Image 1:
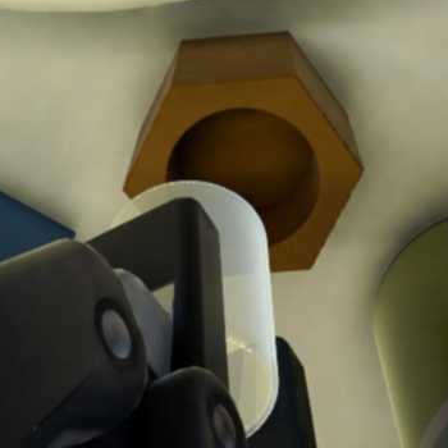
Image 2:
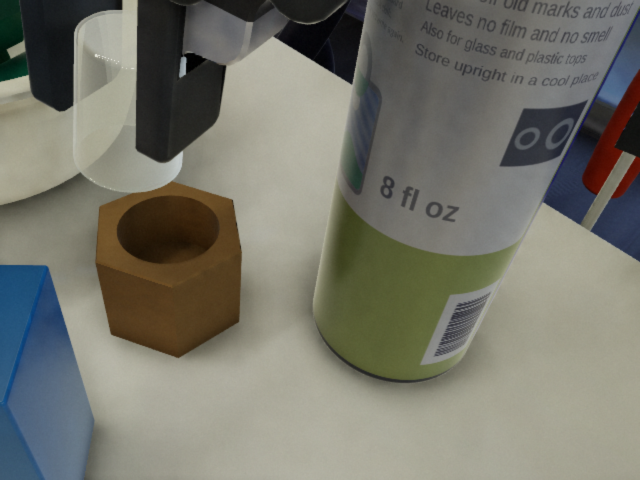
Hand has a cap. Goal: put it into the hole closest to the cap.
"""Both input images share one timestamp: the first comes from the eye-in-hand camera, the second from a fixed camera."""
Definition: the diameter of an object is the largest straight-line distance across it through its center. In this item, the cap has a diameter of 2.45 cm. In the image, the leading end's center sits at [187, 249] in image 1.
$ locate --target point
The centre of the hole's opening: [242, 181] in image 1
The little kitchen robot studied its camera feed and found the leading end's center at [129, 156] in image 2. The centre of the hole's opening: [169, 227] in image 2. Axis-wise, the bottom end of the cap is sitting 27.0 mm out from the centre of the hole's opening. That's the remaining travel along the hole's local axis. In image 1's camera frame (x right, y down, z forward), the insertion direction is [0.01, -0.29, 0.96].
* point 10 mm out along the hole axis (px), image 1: [242, 204]
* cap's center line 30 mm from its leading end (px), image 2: [132, 43]
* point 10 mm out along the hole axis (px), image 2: [166, 200]
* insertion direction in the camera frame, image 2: [-0.12, 0.72, 0.69]
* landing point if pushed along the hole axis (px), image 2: [140, 238]
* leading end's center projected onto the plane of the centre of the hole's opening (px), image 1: [195, 180]
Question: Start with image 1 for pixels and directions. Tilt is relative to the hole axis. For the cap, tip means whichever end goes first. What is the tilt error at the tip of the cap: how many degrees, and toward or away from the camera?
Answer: 7° toward the camera
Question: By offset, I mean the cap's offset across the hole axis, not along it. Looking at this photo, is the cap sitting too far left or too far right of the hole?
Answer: It's sitting too far left.
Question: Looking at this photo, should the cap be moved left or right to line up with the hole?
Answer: It should be moved right.
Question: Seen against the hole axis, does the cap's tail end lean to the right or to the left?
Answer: right
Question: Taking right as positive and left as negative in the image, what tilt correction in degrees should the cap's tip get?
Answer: 5°
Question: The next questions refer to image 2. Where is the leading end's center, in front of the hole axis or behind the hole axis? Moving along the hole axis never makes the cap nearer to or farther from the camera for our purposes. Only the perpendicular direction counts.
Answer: in front
